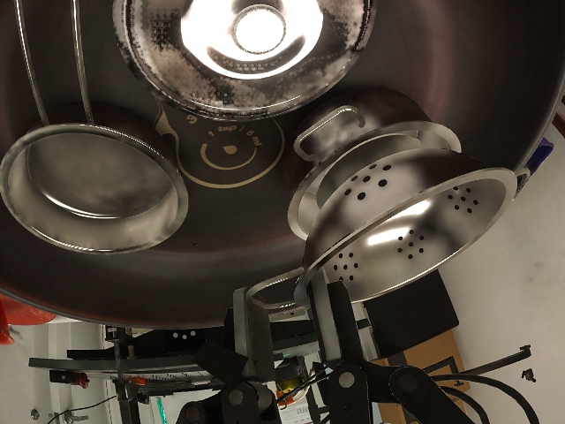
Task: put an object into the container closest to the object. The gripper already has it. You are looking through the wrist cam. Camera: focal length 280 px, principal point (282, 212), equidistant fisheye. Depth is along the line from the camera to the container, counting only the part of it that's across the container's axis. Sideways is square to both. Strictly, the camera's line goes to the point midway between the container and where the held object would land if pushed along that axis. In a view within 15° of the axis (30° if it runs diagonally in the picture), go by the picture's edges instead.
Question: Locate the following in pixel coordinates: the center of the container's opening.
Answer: (381, 196)
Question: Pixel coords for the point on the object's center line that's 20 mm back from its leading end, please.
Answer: (392, 215)
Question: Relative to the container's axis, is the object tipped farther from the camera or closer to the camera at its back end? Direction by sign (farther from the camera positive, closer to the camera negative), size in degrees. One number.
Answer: 0
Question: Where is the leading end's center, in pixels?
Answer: (373, 180)
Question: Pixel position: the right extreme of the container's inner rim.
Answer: (454, 157)
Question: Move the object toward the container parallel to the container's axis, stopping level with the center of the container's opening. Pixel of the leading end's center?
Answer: (372, 178)
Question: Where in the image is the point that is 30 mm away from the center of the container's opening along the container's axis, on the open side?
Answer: (405, 247)
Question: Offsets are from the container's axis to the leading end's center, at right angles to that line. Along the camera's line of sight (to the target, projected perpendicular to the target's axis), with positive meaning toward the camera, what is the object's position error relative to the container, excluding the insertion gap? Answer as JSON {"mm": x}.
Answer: {"mm": 19.8}
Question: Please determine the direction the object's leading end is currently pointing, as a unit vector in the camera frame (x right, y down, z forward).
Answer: [-0.26, -0.80, 0.55]
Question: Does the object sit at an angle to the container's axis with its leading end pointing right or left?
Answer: left
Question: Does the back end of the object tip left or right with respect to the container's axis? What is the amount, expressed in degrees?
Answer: 2° right
